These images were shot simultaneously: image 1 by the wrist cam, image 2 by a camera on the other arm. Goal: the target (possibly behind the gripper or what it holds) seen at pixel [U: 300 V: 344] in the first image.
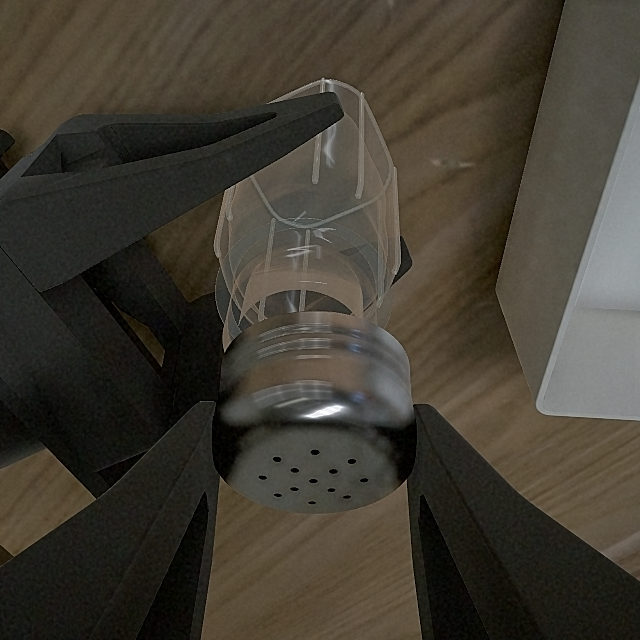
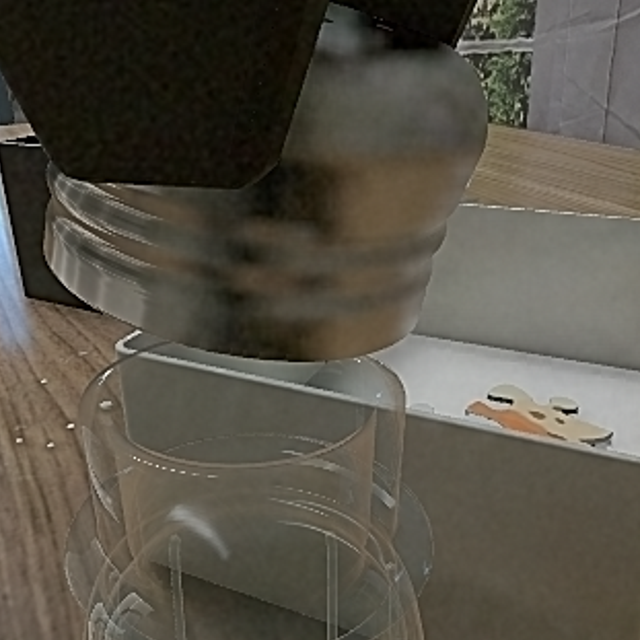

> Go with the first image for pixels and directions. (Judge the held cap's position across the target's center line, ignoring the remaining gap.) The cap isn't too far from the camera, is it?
No, it isn't.
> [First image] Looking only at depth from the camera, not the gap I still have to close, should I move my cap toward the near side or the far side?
Toward the far side.
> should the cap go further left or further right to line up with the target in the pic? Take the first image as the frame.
further left
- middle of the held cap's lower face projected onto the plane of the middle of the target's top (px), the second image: [242, 373]
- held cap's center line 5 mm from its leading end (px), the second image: [247, 212]
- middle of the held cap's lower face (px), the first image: [315, 373]
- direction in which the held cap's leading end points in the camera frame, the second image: [-0.19, 0.80, 0.57]
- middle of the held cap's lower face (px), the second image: [237, 266]
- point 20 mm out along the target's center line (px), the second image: [232, 165]
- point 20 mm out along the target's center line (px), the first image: [294, 415]
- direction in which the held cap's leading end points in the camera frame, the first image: [0.01, -0.74, 0.67]
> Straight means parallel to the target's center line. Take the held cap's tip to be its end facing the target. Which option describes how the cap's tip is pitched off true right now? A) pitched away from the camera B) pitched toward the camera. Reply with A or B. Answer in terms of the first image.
B
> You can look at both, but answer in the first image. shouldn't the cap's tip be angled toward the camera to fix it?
no
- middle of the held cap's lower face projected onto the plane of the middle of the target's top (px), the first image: [317, 338]
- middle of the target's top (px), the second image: [242, 390]
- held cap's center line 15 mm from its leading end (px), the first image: [314, 446]
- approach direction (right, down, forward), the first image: [0.03, -0.57, 0.82]
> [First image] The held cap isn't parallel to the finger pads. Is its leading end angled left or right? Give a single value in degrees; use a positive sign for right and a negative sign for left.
0
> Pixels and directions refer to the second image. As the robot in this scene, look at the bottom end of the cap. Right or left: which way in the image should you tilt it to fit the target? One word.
right
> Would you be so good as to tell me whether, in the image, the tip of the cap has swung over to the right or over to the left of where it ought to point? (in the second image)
It has swung 12° over to the left.
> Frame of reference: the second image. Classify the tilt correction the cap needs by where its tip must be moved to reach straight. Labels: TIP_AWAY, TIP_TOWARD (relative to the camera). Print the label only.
TIP_TOWARD
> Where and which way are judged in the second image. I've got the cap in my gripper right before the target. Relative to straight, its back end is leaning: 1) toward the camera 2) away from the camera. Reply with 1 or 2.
1
